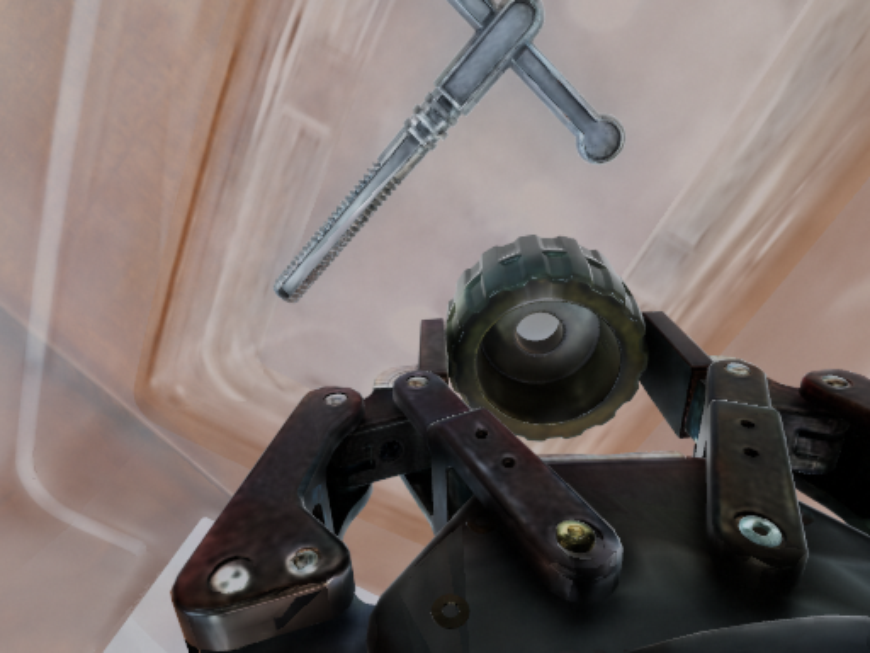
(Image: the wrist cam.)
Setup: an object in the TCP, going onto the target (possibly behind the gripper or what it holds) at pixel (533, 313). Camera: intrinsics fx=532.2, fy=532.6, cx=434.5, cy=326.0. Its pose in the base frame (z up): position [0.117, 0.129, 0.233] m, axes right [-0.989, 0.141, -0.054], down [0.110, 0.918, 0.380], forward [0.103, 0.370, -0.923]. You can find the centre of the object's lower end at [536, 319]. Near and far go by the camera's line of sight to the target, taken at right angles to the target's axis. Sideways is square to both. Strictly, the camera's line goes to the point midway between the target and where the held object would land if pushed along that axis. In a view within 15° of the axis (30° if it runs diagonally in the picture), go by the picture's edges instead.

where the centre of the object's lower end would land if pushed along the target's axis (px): [533, 312]
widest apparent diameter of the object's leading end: 183 px
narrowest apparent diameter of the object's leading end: 159 px

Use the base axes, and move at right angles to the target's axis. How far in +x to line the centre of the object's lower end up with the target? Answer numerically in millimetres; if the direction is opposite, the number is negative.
0.3

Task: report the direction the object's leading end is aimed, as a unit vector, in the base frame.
[-0.02, -0.09, -1.00]

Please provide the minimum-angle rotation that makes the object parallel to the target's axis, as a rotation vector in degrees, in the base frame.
[5, -1, 0]

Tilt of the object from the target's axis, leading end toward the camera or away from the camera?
toward

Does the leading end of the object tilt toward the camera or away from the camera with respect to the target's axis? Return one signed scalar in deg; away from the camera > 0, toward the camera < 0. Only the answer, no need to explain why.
-5
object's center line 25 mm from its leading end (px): [544, 358]
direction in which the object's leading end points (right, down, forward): [0.06, -0.47, 0.88]
